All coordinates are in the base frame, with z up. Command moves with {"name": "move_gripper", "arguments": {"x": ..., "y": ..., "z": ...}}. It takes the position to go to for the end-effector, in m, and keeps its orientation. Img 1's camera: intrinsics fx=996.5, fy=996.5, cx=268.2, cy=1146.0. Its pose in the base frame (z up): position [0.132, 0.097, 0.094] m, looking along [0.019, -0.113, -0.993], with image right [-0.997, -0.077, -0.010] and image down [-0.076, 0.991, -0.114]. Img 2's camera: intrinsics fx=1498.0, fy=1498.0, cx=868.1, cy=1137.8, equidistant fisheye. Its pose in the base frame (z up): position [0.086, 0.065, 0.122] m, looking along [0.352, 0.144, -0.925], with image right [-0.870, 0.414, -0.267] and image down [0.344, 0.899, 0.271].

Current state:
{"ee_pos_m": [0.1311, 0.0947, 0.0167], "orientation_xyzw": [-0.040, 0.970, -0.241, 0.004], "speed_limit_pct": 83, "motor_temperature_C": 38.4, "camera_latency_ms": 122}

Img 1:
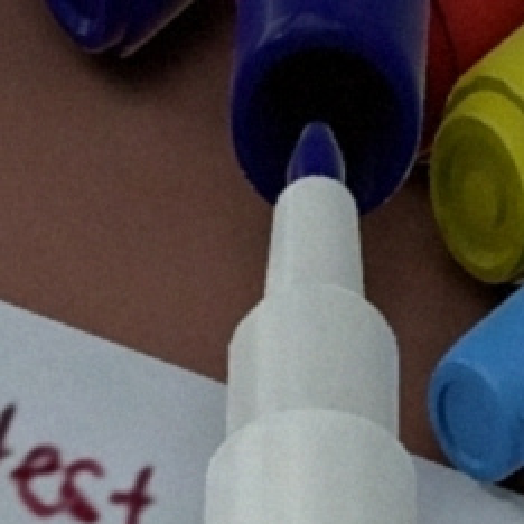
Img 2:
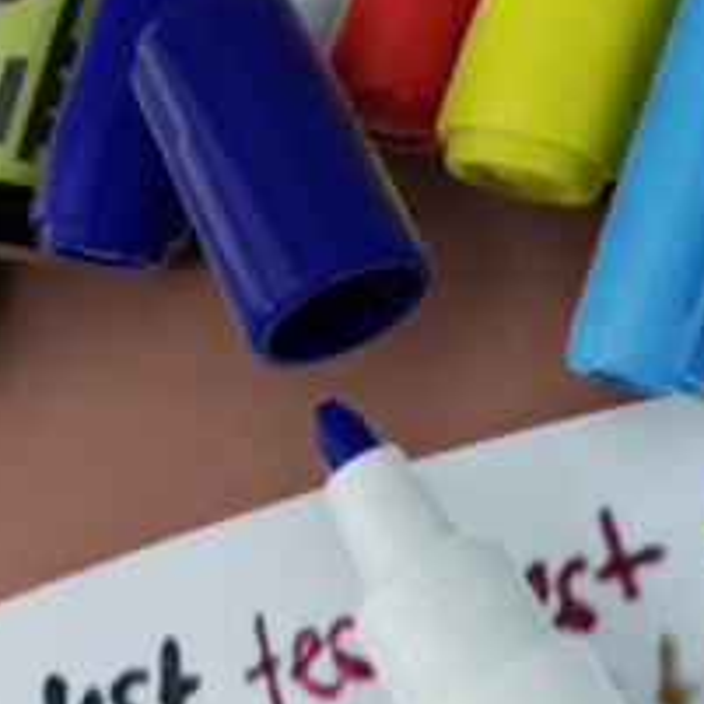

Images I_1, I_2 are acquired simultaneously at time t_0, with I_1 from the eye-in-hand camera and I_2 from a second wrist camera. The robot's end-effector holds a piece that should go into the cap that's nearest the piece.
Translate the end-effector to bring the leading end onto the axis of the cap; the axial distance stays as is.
{"name": "move_gripper", "arguments": {"x": 0.1309, "y": 0.0938, "z": 0.0072}}
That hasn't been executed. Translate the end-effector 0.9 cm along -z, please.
{"name": "move_gripper", "arguments": {"x": 0.1311, "y": 0.0947, "z": 0.0077}}
